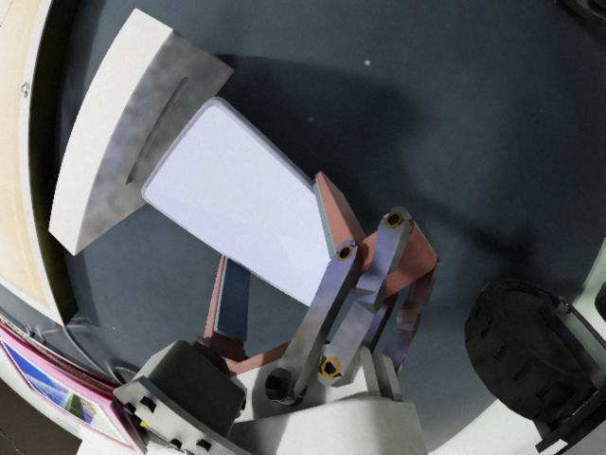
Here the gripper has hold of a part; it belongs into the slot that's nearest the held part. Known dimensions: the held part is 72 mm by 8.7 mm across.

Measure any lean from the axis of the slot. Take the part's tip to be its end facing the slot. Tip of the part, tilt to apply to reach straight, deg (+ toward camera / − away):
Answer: -15°

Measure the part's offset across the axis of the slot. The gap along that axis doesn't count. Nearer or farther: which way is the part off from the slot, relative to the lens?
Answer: Nearer
